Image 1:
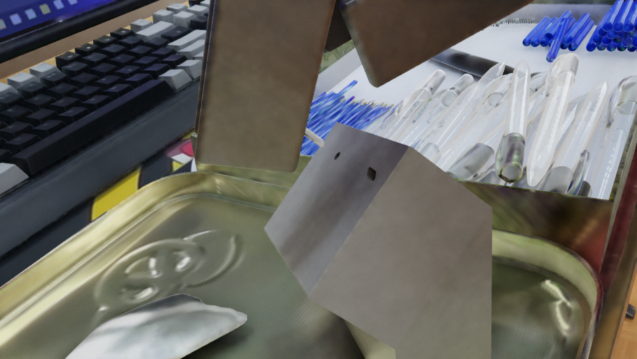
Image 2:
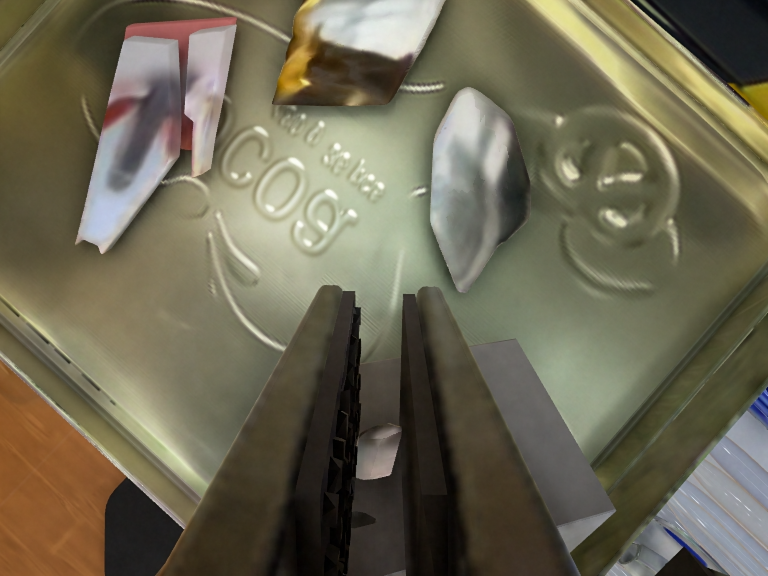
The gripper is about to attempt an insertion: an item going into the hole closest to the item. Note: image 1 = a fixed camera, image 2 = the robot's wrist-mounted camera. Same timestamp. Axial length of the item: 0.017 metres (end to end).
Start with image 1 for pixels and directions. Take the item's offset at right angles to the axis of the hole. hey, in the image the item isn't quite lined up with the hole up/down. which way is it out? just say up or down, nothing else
down
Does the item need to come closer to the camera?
Yes.
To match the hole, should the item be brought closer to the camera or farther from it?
Closer
